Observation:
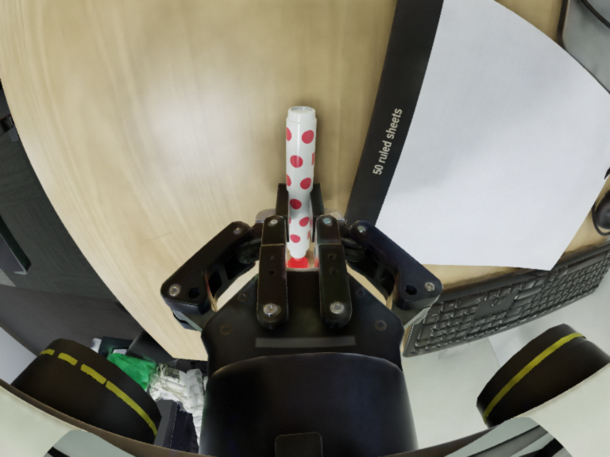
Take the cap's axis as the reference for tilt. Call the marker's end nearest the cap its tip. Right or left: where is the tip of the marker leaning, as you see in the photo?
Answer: left
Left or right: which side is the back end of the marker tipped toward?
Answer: Right
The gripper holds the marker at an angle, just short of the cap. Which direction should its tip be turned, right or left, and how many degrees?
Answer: Right, 9 degrees
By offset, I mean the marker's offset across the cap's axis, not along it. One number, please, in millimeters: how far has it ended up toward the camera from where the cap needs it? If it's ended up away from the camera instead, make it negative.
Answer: -2 mm
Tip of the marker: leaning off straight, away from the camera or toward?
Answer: Away
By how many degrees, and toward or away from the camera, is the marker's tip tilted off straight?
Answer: 2 degrees, away from the camera.
